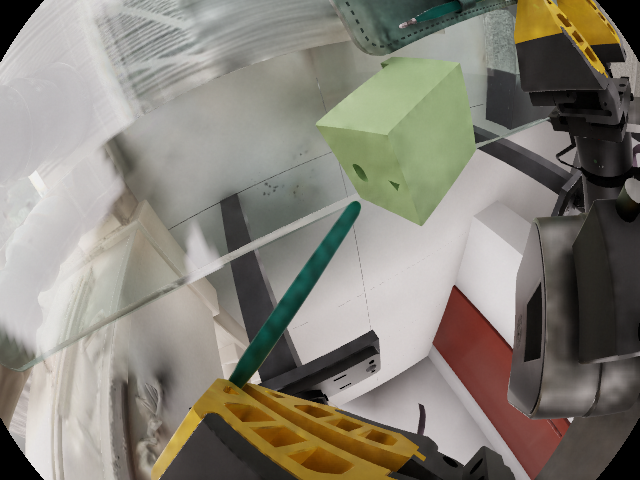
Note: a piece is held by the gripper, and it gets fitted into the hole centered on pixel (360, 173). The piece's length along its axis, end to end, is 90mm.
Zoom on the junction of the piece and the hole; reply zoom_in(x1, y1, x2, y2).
zoom_in(260, 140, 410, 290)
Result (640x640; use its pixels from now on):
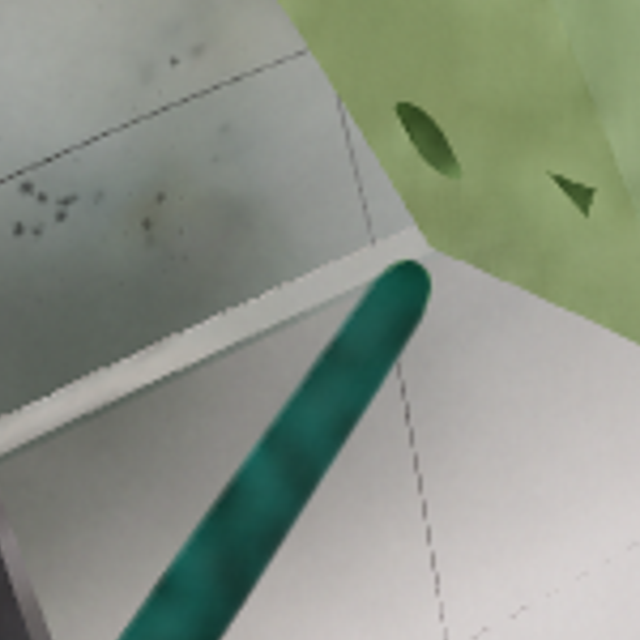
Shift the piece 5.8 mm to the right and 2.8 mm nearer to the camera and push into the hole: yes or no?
No. That move goes the wrong way. Tilt the piece's rear end 8 degrees to the left, pivoting on its leading end. Shift the piece 5.8 mm to the left and 2.8 mm nearer to the camera. Then slide it straight in.
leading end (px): x=418, y=268
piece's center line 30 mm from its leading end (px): x=193, y=606
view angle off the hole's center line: 67 degrees
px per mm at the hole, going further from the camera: 5.2
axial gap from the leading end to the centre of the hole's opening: 7.1 mm
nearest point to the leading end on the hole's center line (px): x=367, y=206
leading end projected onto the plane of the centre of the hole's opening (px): x=476, y=203
